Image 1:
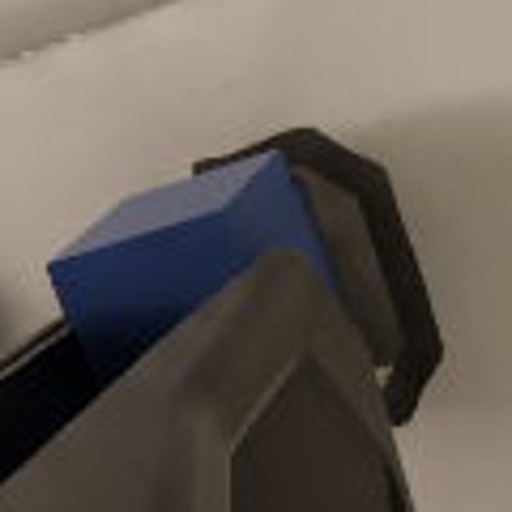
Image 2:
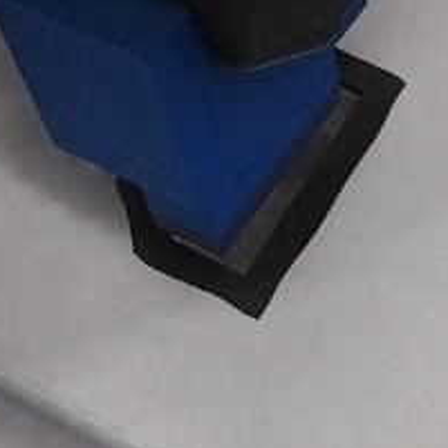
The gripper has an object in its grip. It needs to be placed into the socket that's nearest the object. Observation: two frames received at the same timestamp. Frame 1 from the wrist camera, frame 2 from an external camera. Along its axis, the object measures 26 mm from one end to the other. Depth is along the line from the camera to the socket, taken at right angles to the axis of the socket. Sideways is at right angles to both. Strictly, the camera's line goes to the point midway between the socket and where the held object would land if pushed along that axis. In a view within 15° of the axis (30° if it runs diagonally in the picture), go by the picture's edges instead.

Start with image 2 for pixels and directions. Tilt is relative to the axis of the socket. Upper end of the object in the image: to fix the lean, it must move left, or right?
right
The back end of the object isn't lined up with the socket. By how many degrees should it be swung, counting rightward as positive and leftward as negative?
+2°
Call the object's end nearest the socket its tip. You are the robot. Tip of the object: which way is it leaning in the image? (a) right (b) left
a
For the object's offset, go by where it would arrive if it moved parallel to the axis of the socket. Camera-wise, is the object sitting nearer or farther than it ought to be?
nearer
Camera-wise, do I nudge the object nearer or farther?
farther
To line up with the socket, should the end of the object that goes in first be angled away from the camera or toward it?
away
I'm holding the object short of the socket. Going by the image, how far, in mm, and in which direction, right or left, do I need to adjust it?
0.9 mm, right
